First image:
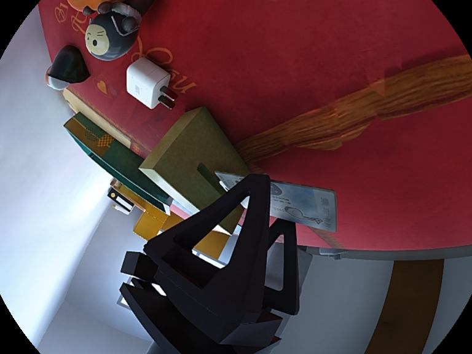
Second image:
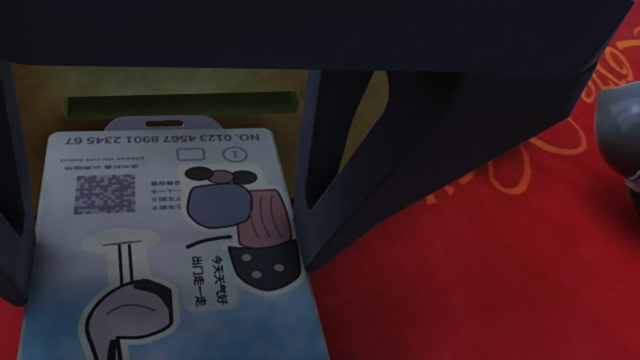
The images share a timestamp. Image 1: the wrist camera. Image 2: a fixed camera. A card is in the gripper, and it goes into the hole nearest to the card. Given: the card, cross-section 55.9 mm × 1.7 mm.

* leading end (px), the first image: (225, 189)
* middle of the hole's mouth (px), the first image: (219, 188)
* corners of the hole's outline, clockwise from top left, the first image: (201, 161), (238, 202), (235, 209), (195, 169)
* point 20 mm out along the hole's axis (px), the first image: (237, 190)
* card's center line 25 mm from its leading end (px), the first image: (247, 195)
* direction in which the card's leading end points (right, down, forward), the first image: [-0.74, -0.13, 0.66]
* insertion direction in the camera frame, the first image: [-0.77, -0.07, 0.64]
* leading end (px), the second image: (163, 116)
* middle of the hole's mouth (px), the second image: (186, 105)
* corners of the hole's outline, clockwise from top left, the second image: (60, 97), (301, 91), (298, 112), (64, 120)
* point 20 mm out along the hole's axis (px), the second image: (192, 156)
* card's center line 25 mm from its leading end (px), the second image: (167, 178)
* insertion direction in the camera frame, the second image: [-0.21, -0.71, 0.67]
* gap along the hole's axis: 1.1 mm
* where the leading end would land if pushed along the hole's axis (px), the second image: (163, 113)
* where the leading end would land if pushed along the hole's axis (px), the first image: (224, 189)
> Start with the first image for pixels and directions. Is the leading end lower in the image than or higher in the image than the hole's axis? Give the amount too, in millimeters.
0.6 mm lower
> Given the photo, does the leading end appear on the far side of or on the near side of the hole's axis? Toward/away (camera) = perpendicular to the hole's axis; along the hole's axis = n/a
far side
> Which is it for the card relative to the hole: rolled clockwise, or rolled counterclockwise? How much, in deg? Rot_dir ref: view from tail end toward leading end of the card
0.7° clockwise
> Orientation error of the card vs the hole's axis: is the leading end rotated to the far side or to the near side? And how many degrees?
0.9° to the far side
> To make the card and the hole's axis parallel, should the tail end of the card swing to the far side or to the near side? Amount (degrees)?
0.9° to the far side
